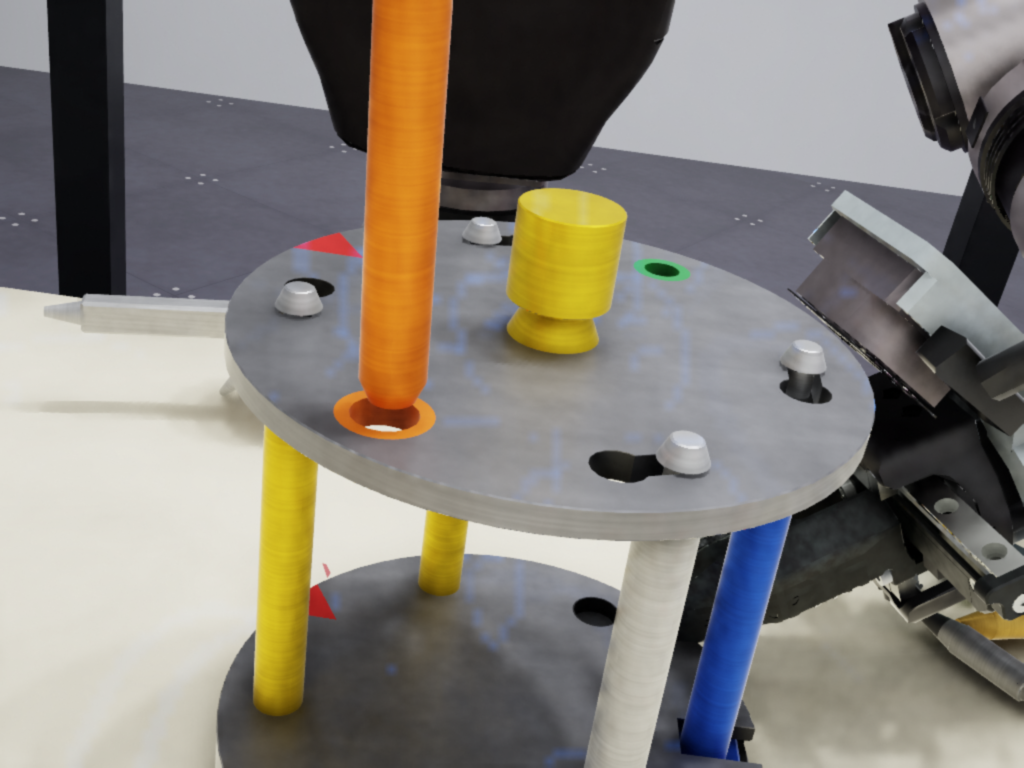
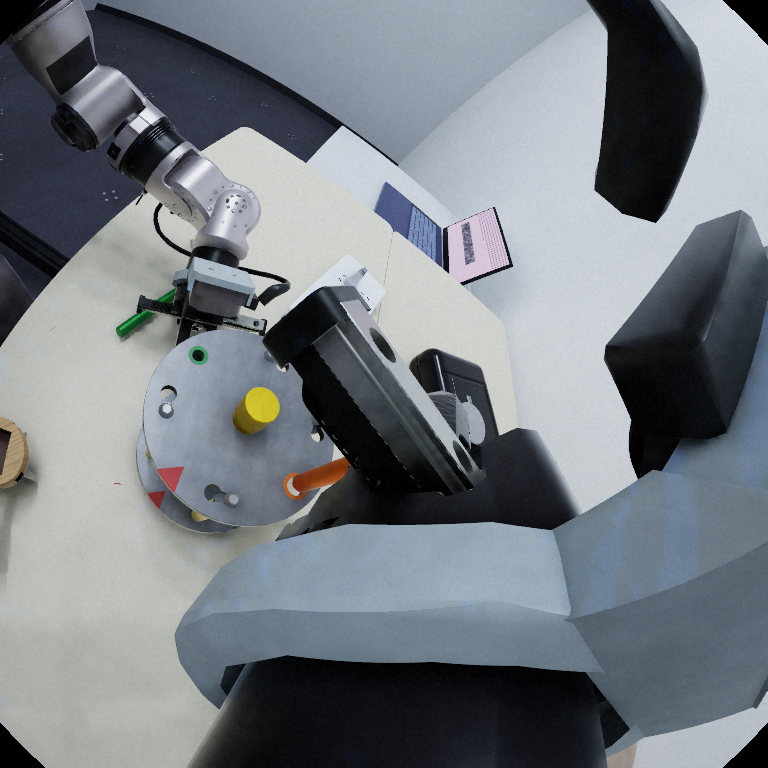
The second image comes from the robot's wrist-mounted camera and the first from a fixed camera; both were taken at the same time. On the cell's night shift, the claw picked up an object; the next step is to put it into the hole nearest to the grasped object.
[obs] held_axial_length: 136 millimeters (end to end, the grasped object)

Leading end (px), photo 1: (391, 397)
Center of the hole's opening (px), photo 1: (384, 413)
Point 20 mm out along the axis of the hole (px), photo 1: (394, 310)
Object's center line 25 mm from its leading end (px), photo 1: (398, 265)
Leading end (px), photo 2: (298, 483)
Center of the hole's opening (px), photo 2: (296, 486)
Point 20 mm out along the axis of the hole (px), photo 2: (310, 480)
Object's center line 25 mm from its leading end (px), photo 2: (317, 477)
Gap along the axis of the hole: 3.2 mm
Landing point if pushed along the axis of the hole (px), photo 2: (296, 484)
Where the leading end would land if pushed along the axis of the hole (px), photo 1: (390, 413)

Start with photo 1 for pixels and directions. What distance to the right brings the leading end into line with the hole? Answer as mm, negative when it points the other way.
-1.0

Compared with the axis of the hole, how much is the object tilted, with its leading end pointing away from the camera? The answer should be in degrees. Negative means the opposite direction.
0

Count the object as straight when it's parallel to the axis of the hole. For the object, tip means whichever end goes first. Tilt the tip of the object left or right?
Left

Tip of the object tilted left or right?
Right

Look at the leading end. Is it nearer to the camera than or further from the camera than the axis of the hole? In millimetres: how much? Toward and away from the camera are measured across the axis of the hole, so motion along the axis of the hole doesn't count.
0.1 mm further
